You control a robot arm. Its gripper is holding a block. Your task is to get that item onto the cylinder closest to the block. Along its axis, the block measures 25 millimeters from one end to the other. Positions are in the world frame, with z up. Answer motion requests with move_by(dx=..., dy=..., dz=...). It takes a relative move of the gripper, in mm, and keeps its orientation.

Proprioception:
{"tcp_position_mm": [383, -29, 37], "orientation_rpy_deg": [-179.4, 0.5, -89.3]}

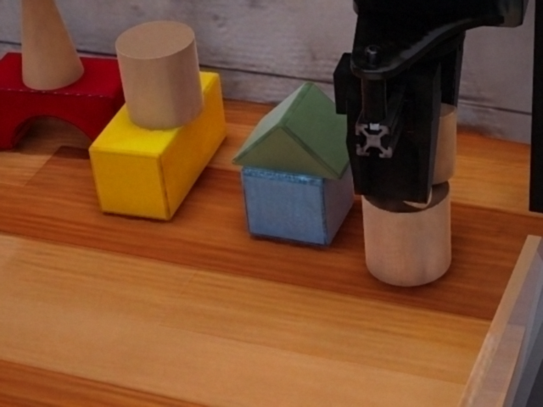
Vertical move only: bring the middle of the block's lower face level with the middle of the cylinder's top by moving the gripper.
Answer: move_by(dx=0, dy=0, dz=-2)
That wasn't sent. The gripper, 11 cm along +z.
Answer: move_by(dx=0, dy=0, dz=110)
